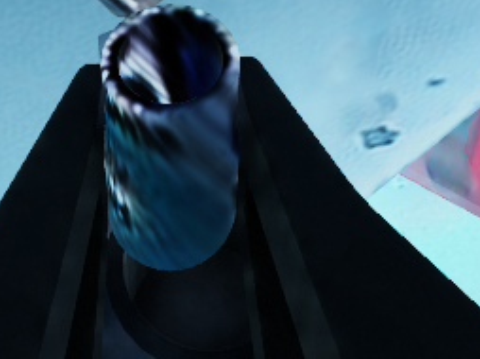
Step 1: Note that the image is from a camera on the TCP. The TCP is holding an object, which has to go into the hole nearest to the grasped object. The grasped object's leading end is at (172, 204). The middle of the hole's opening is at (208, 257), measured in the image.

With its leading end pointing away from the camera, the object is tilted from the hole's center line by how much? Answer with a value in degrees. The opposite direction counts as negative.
+4
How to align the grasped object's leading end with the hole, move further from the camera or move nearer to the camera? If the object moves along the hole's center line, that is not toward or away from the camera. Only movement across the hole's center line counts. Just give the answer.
nearer
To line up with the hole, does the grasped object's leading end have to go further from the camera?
no
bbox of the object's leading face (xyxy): [108, 146, 235, 271]
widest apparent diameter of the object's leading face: 127 px
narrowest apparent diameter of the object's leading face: 124 px
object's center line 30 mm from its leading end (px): (170, 69)
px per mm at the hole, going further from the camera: 7.3
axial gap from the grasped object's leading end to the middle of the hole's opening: 3 mm
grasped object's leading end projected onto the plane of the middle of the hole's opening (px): (172, 217)
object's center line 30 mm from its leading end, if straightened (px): (170, 54)
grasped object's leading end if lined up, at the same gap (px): (208, 244)
